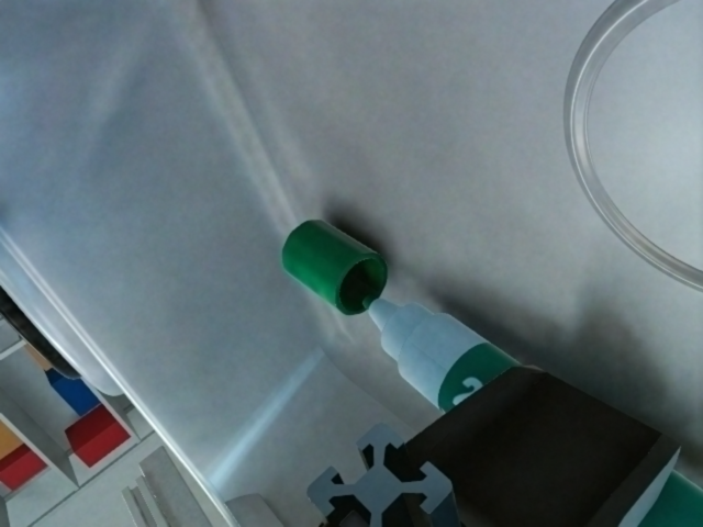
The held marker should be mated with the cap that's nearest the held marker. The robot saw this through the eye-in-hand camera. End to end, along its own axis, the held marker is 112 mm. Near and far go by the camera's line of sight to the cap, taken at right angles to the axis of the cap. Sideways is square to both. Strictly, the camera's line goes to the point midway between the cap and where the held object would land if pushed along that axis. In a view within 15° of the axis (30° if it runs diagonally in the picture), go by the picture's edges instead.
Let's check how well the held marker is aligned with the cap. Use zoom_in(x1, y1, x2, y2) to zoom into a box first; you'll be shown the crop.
zoom_in(330, 240, 470, 380)
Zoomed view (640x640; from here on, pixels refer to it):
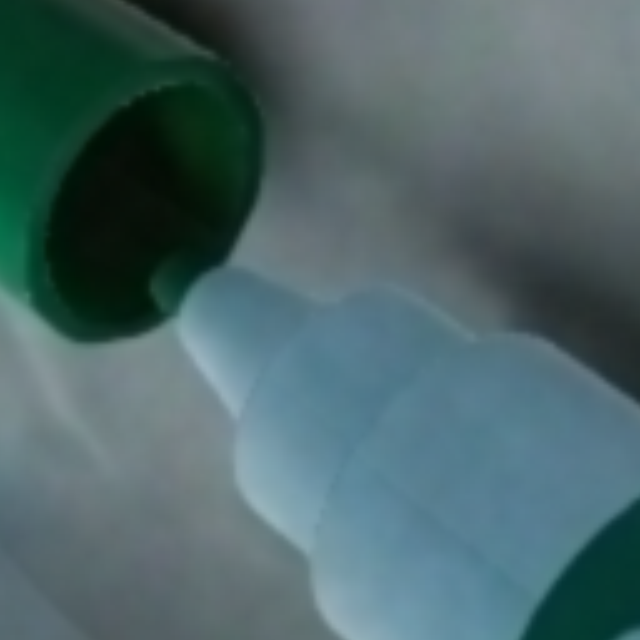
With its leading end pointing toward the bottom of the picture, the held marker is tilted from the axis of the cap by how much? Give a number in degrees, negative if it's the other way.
-3
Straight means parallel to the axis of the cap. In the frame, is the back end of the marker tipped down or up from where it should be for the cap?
down
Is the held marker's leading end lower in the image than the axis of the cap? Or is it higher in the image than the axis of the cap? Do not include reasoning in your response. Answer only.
Lower
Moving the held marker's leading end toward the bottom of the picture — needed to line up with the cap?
No
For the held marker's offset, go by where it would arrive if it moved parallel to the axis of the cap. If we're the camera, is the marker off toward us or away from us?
away from us
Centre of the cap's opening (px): (151, 205)
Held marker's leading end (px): (171, 272)
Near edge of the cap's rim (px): (79, 155)
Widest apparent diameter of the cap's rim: 261 px
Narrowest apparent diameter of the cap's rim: 166 px
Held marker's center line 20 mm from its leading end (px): (418, 466)
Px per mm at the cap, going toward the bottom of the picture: 18.7
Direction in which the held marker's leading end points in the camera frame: [-0.59, -0.43, 0.68]
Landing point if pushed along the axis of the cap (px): (162, 266)
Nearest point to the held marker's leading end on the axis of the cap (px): (160, 211)
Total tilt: 3 deg
